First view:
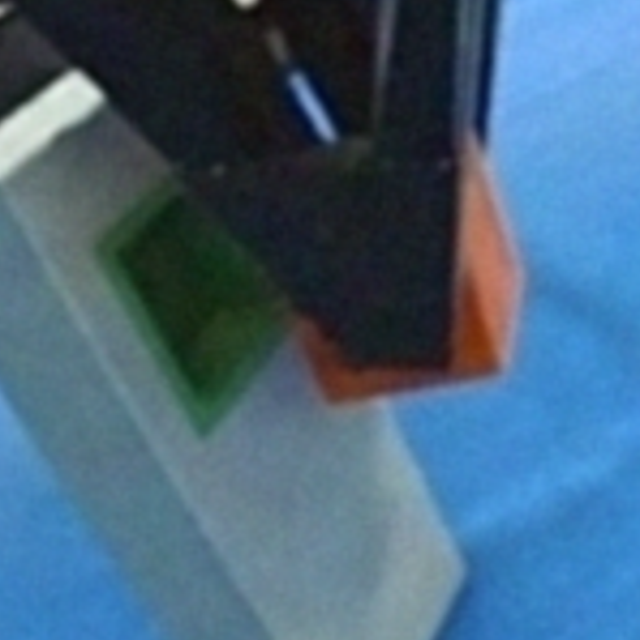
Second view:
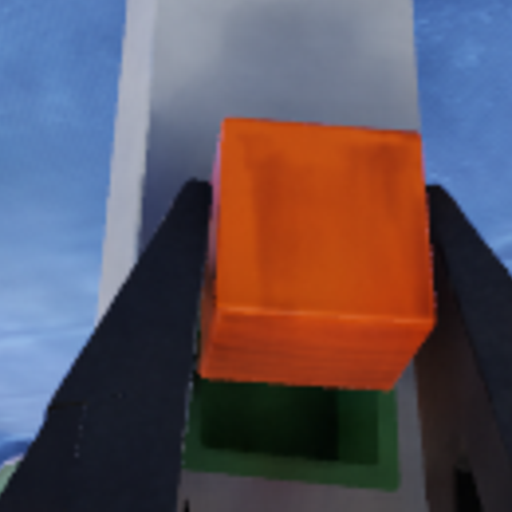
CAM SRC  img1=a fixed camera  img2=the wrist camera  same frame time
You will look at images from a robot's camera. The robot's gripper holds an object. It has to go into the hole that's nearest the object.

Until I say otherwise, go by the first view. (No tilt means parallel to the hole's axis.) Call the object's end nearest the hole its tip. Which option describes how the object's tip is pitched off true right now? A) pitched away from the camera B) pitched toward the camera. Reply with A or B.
B
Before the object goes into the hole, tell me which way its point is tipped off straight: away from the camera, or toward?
Toward
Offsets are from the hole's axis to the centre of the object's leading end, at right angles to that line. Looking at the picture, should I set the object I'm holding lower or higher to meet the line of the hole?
higher
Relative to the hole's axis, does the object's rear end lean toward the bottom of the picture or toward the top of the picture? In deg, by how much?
Up, 3°
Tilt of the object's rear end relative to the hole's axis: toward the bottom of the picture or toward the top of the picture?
Up
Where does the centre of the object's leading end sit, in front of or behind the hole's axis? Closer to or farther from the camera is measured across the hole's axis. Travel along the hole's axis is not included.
Behind
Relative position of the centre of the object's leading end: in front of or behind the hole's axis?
Behind
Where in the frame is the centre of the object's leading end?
(316, 282)
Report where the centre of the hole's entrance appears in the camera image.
(209, 281)
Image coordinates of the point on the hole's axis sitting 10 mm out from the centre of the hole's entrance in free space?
(265, 272)
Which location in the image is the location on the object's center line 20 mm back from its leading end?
(455, 253)
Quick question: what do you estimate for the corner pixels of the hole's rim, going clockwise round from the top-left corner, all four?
(113, 253), (215, 156), (290, 305), (204, 413)
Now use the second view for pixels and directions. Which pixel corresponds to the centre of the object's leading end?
(295, 291)
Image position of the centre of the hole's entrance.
(291, 359)
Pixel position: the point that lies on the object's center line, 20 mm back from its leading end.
(318, 230)
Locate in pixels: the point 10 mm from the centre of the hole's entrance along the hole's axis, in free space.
(317, 341)
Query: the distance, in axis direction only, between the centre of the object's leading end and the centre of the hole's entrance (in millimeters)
13 mm
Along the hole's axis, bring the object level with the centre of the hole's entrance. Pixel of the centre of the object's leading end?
(262, 319)
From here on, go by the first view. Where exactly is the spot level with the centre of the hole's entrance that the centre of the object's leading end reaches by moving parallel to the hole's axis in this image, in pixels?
(240, 294)
